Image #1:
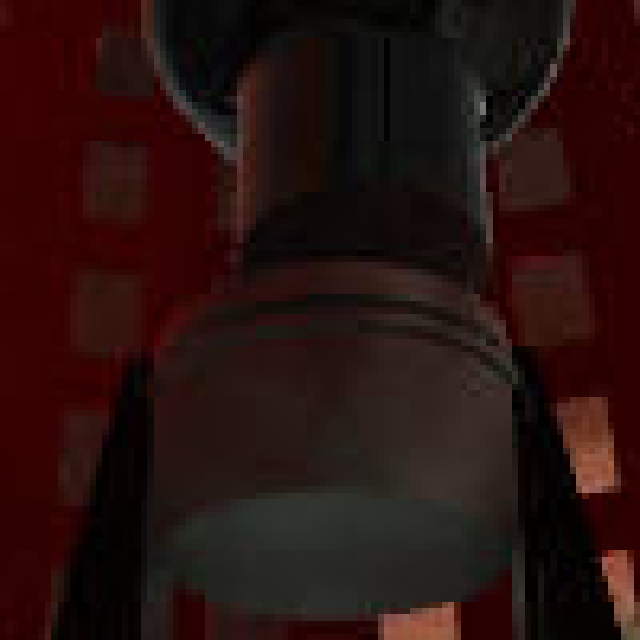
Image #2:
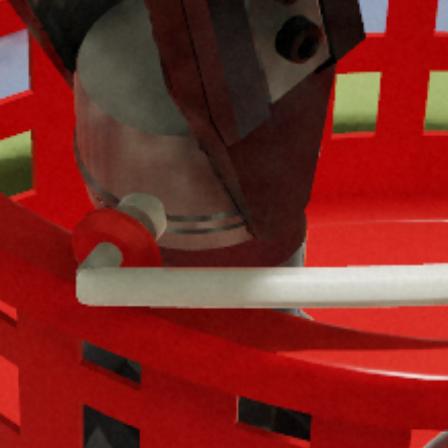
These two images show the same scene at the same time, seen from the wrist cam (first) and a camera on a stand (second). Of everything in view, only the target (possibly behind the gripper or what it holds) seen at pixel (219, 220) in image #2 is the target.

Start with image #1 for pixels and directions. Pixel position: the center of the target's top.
[362, 270]
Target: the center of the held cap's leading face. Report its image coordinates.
[333, 348]
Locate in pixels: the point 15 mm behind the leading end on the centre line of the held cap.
[336, 517]
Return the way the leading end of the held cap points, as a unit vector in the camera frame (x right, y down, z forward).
[0.01, -0.90, 0.43]
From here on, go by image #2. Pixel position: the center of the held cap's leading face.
[199, 170]
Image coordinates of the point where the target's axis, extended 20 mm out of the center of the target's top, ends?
[227, 92]
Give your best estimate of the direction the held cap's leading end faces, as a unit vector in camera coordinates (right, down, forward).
[0.06, 0.72, 0.69]
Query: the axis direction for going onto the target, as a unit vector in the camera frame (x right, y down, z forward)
[-0.04, 0.79, 0.62]
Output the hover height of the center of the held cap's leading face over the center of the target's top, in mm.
7.0 mm
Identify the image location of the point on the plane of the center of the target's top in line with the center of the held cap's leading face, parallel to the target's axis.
[197, 214]
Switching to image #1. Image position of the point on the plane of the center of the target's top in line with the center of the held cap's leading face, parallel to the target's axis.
[333, 282]
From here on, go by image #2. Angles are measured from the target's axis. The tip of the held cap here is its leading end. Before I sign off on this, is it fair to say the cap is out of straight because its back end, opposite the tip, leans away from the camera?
No
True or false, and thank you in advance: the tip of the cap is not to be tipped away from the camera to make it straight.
True
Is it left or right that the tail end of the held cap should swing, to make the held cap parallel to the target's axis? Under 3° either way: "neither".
Right
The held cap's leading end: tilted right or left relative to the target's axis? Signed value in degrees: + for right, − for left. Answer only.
6
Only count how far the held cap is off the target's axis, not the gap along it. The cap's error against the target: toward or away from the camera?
Away
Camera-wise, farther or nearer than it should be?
Farther
